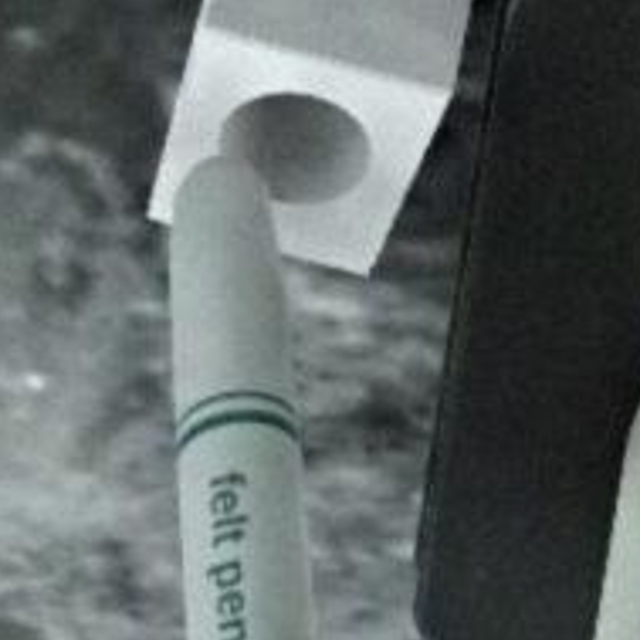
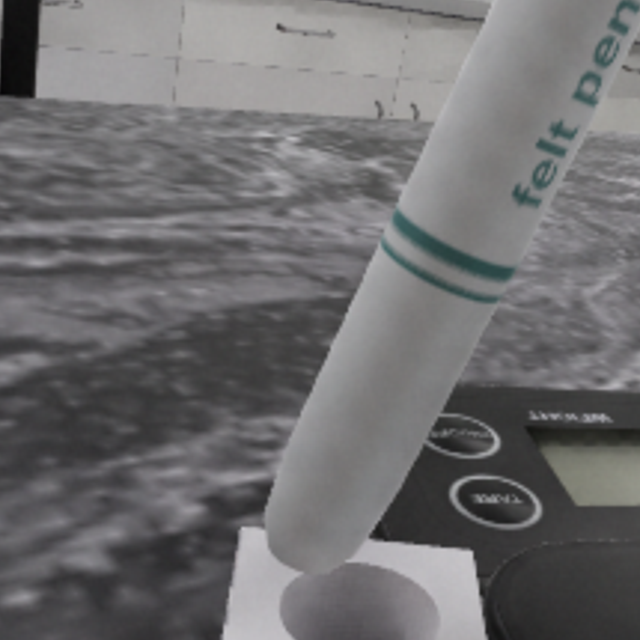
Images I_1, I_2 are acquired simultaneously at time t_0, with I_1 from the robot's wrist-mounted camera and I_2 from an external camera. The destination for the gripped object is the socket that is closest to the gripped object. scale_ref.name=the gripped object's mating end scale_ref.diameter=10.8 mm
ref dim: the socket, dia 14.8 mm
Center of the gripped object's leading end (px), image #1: (218, 174)
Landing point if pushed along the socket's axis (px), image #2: (289, 604)
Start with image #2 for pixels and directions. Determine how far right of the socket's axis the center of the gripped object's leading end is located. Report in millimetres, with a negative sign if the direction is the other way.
-6.5
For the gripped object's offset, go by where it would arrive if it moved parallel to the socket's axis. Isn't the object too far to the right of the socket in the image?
No
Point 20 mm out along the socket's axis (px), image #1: (255, 315)
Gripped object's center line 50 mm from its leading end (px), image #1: (251, 620)
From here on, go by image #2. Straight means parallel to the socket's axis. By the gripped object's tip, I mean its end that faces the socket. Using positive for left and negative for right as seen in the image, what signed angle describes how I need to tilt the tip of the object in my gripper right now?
-13.3°
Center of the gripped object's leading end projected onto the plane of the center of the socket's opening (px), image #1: (229, 132)
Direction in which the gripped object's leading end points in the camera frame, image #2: [-0.47, 0.85, 0.26]
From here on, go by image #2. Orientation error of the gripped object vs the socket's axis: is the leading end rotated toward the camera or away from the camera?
Toward
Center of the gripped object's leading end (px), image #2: (298, 558)
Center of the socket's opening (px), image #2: (361, 611)
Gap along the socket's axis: 5.3 mm
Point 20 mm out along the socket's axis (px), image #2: (402, 426)
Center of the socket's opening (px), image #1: (294, 150)
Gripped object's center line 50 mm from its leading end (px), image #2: (554, 42)
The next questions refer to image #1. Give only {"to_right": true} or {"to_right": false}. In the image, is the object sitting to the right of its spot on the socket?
{"to_right": false}
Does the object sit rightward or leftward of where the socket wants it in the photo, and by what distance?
Leftward, 6.5 mm
